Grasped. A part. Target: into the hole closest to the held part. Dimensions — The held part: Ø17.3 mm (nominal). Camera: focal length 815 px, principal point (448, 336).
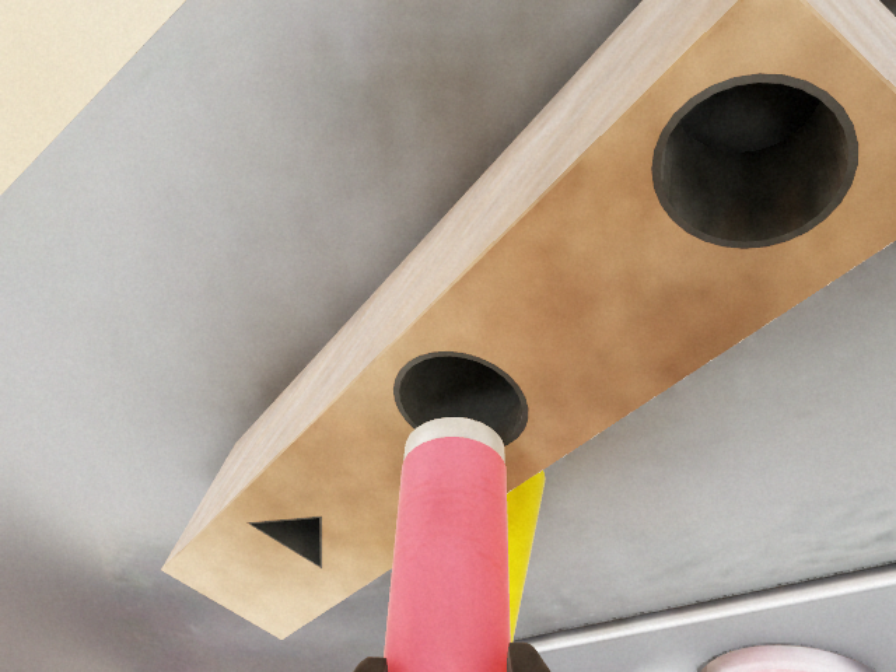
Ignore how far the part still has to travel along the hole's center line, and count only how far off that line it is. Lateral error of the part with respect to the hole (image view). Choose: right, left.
Right

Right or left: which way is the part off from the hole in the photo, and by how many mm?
Right, 2 mm

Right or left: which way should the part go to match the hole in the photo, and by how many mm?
Left, 2 mm

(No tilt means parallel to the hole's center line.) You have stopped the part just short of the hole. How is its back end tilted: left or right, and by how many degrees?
Right, 11.9°

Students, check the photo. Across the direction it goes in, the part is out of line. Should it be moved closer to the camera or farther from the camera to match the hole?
Closer

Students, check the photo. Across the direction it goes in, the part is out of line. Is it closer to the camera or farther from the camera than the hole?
Farther

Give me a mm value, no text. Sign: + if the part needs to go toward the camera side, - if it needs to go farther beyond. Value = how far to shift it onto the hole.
6
